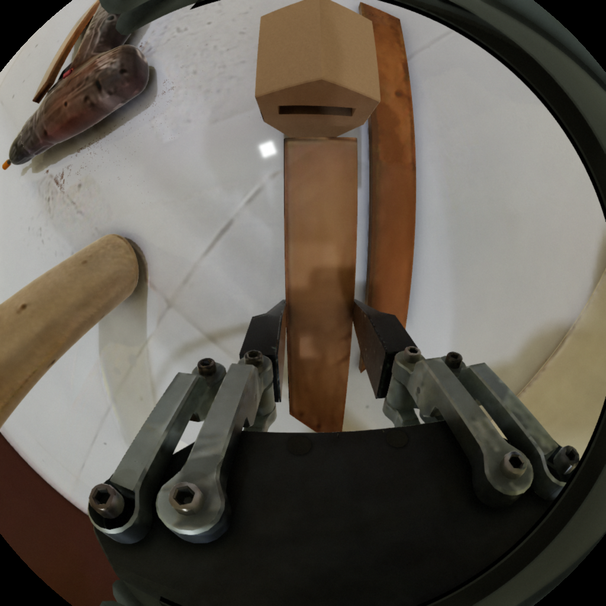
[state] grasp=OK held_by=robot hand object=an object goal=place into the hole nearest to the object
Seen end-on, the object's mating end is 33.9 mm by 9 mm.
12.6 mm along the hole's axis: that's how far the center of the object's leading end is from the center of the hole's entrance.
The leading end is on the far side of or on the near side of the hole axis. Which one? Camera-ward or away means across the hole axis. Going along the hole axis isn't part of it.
far side
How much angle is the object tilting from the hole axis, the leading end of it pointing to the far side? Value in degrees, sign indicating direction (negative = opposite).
-1
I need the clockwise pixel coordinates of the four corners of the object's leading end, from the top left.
[284, 135], [357, 137], [353, 142], [284, 140]
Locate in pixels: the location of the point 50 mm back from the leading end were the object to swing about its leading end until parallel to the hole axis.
[320, 239]
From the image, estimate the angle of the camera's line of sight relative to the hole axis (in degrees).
65°
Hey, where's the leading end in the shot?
[320, 138]
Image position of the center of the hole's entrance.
[316, 110]
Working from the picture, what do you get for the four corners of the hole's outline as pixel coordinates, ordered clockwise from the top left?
[277, 105], [356, 108], [352, 116], [278, 114]
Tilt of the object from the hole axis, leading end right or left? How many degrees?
0°
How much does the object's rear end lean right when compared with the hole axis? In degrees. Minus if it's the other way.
0
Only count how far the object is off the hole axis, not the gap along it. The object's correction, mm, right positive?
-1.7 mm
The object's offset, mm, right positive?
1.7 mm
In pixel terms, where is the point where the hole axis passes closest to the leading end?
[316, 133]
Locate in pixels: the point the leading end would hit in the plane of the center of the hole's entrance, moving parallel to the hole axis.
[320, 115]
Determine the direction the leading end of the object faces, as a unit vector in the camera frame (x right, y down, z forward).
[-0.01, -0.95, -0.32]
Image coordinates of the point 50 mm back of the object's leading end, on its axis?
[320, 239]
